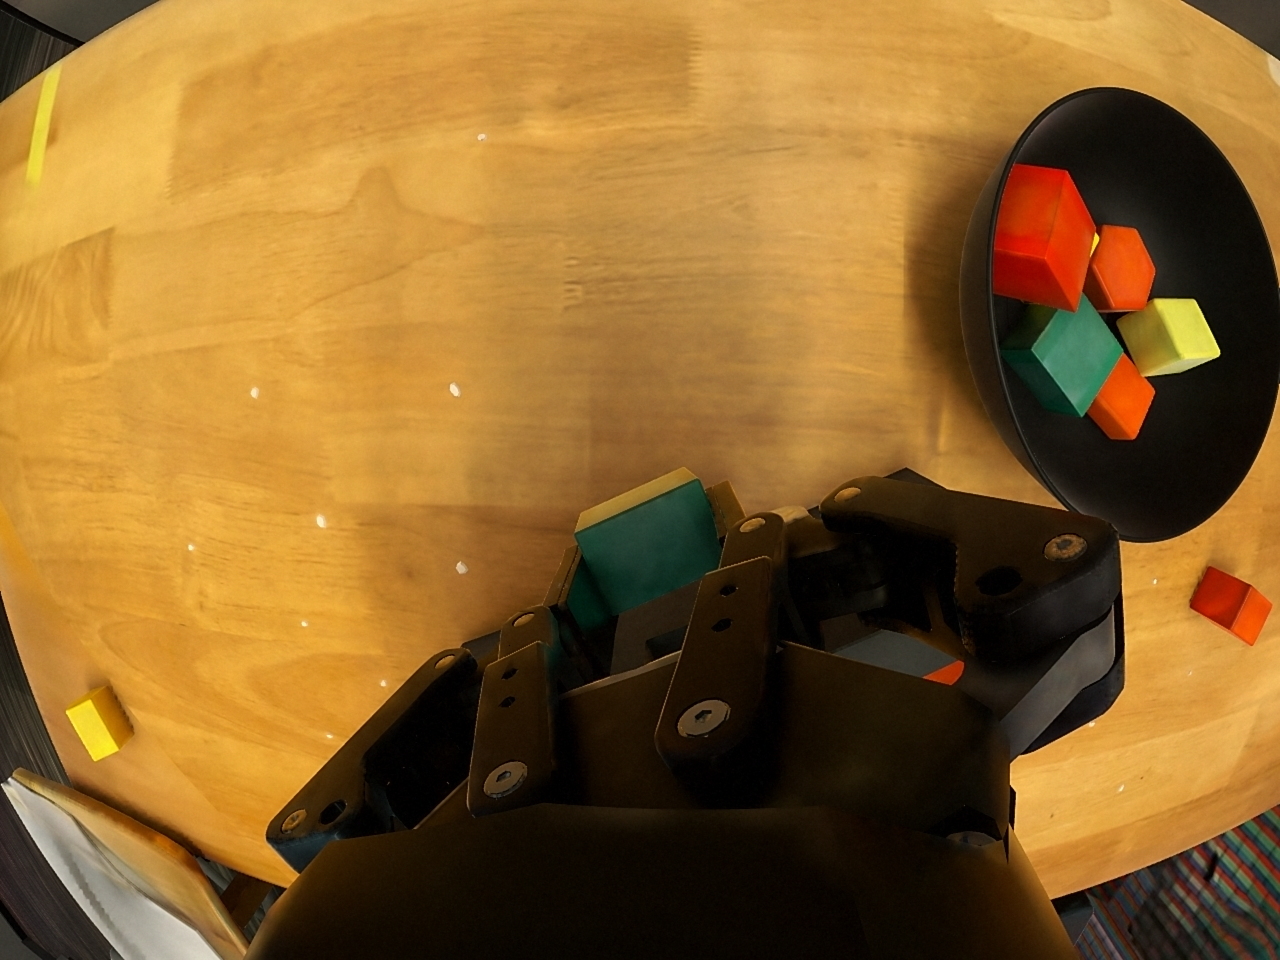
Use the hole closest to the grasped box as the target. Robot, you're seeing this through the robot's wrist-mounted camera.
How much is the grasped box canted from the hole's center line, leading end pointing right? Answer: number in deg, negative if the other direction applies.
0.3

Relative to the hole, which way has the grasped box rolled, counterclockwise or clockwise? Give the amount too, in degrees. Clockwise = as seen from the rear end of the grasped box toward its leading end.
Counterclockwise, 6.6°

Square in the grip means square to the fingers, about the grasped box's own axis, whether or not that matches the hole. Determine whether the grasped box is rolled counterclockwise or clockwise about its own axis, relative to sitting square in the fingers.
Counterclockwise

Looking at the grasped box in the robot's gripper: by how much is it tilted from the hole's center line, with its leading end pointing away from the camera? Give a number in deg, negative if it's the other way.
-2.8

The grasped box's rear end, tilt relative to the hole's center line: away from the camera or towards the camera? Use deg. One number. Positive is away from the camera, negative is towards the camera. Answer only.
2.8

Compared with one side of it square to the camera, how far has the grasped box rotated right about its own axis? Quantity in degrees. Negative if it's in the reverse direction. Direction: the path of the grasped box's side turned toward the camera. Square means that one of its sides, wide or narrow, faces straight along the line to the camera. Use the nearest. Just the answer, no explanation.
-2.4

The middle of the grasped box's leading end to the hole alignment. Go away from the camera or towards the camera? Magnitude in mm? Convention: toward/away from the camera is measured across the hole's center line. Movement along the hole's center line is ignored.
Away, 1.0 mm

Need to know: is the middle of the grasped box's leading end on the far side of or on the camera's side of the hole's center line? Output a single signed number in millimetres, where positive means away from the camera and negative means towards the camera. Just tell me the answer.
-1.0

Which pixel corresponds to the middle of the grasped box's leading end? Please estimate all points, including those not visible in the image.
[668, 574]

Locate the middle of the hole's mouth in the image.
[700, 644]

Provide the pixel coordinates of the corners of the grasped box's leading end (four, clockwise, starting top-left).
[612, 583], [716, 537], [735, 563], [611, 618]

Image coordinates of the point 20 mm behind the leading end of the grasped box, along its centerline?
[638, 509]

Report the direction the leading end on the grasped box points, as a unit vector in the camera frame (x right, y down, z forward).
[0.41, 0.90, 0.12]

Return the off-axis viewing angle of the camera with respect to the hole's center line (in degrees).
63.6°

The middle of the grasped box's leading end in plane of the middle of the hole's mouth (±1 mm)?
No

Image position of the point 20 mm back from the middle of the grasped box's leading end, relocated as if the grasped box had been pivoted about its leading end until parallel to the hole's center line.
[639, 510]

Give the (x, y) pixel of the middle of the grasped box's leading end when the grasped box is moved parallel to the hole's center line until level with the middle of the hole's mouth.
[700, 646]

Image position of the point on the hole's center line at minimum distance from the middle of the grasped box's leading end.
[667, 573]

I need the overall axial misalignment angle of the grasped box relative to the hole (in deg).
2.8°

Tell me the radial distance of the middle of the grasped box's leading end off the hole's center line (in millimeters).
1.0 mm
